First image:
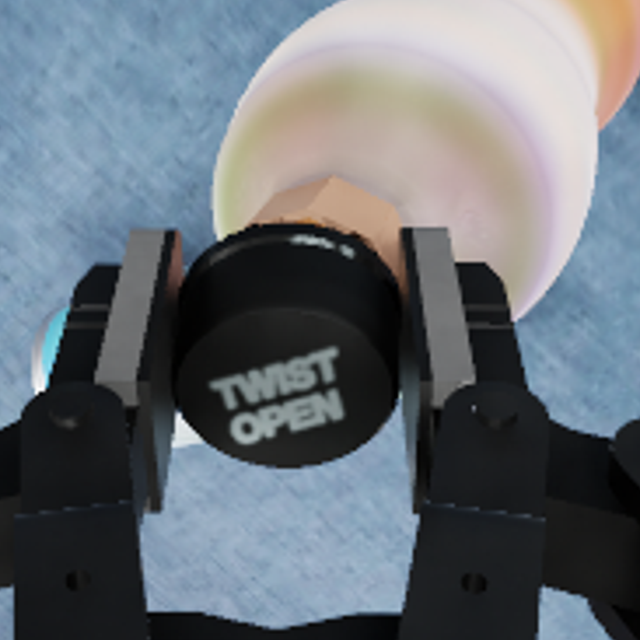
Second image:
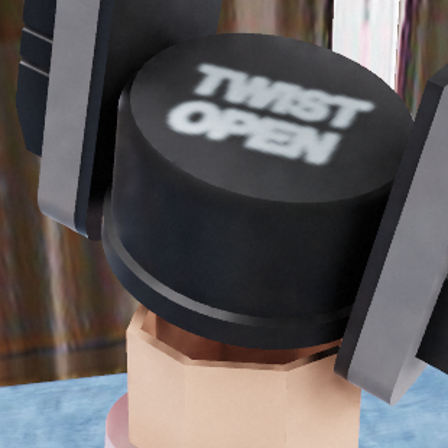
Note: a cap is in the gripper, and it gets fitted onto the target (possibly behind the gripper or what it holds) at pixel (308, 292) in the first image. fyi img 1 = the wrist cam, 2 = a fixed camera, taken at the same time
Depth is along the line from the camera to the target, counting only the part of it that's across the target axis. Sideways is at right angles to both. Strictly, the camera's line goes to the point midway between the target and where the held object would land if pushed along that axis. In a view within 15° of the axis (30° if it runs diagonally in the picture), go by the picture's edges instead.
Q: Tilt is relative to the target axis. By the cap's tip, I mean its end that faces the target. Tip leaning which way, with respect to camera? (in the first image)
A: Toward the camera.

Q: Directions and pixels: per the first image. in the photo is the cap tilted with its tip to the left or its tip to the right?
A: left

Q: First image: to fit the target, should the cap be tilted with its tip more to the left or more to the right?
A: right

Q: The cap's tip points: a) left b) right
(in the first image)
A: a
